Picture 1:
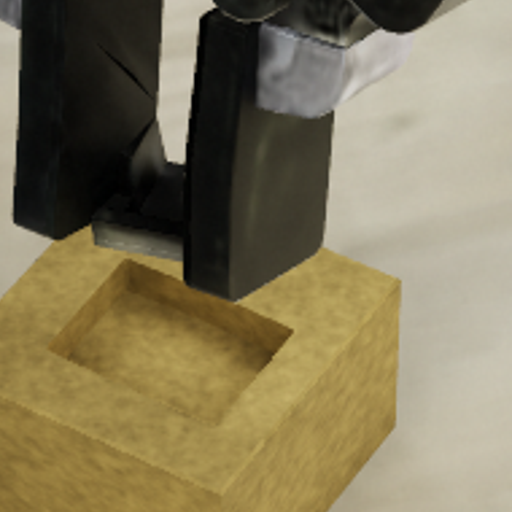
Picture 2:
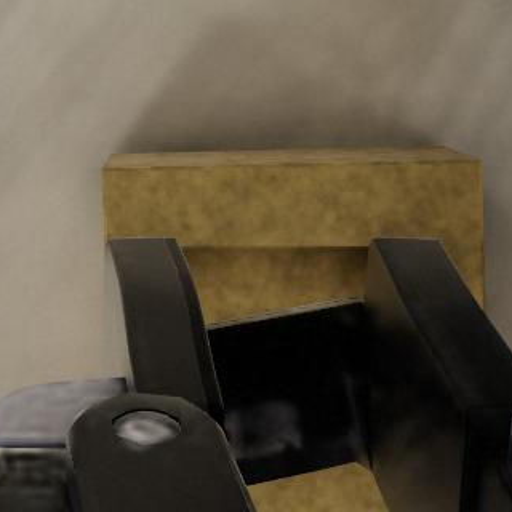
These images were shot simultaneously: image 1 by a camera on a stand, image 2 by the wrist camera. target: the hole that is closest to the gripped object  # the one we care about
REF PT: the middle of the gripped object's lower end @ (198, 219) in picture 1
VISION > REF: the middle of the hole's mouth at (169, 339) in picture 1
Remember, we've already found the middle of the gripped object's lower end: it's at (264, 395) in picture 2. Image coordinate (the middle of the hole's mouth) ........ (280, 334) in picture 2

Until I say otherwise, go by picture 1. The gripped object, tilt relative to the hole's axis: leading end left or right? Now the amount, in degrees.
7° right
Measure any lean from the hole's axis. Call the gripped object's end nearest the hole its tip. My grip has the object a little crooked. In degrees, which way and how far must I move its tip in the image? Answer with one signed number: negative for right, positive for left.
7°
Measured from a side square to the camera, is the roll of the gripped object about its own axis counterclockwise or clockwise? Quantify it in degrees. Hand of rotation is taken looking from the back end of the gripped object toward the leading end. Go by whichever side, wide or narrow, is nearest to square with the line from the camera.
28° clockwise
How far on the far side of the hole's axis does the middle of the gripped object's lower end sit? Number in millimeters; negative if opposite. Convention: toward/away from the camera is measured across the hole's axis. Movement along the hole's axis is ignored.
0.7
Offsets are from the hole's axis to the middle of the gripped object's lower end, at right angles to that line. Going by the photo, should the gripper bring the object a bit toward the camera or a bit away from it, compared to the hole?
A bit toward the camera, 0.7 mm.
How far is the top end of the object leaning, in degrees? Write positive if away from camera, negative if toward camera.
+3°
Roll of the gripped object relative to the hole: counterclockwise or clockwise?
counterclockwise
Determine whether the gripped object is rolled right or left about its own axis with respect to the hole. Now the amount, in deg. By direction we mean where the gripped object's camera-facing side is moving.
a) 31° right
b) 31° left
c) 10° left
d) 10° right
d
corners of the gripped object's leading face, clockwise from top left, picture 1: (142, 164), (305, 191), (256, 277), (90, 247)
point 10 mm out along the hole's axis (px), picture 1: (168, 285)
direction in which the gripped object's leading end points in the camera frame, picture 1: [0.17, 0.74, 0.65]
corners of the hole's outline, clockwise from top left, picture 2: (162, 247), (393, 242), (398, 421), (167, 424)
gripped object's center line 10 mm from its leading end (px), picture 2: (283, 414)
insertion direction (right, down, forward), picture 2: [0.08, 0.00, 1.00]
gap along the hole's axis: 21.0 mm
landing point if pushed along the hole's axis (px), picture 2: (254, 358)
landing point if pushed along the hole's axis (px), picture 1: (199, 335)
